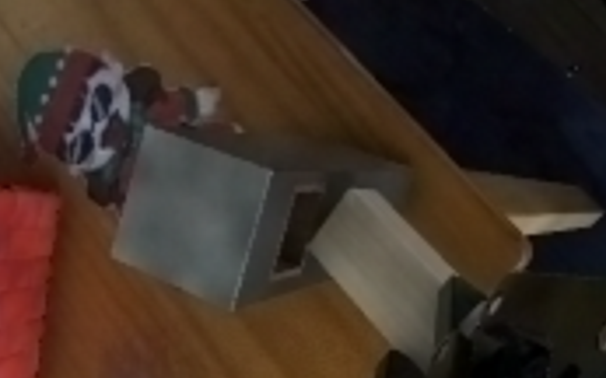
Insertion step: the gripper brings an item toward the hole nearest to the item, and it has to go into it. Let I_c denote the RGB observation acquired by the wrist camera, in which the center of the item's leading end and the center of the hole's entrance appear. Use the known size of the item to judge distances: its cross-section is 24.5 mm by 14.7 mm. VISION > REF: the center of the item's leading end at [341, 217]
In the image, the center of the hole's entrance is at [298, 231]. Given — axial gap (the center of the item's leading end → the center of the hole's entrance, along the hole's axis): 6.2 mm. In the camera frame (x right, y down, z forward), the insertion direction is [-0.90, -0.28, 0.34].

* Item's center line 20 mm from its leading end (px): [380, 260]
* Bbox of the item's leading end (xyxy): [305, 186, 375, 247]
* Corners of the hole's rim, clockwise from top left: [296, 192], [322, 190], [300, 267], [272, 274]

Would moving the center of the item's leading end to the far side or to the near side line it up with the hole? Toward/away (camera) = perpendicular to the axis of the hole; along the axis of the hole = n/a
Near side
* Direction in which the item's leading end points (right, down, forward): [-0.67, -0.60, 0.43]
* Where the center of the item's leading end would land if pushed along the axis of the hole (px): [324, 211]

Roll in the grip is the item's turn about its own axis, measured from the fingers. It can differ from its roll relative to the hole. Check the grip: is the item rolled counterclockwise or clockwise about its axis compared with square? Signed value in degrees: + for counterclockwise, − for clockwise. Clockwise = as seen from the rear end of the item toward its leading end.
1

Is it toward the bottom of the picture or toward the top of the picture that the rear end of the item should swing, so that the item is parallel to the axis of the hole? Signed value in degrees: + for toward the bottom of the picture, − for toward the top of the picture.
-23

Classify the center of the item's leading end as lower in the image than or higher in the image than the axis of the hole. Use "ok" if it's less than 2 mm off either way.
Higher

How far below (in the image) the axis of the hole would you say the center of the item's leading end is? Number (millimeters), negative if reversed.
-9

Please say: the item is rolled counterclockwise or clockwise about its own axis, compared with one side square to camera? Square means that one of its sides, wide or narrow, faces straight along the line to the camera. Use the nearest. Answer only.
Counterclockwise
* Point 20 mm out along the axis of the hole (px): [354, 253]
